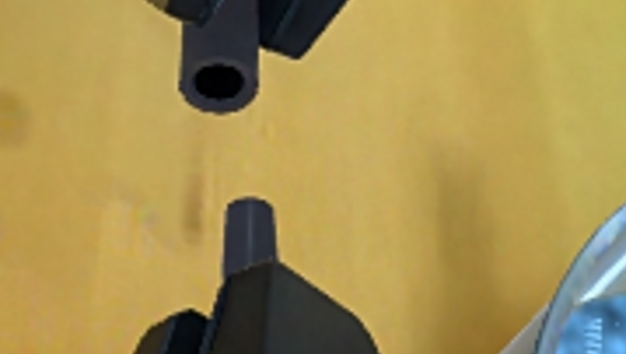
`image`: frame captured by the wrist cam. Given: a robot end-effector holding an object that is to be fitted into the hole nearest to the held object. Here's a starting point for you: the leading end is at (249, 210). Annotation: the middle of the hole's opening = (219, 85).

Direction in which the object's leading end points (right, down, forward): [0.01, -0.70, 0.72]
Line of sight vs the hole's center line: 45°
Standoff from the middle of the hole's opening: 16.4 mm
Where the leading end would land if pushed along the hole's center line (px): (251, 86)
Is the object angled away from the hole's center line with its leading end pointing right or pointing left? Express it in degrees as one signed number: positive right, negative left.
-1
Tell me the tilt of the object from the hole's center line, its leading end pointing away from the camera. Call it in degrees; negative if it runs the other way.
-5
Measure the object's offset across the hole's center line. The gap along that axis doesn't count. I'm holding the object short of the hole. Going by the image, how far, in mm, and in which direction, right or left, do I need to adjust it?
3.4 mm, left
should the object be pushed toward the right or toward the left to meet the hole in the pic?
toward the left
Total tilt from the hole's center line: 5°
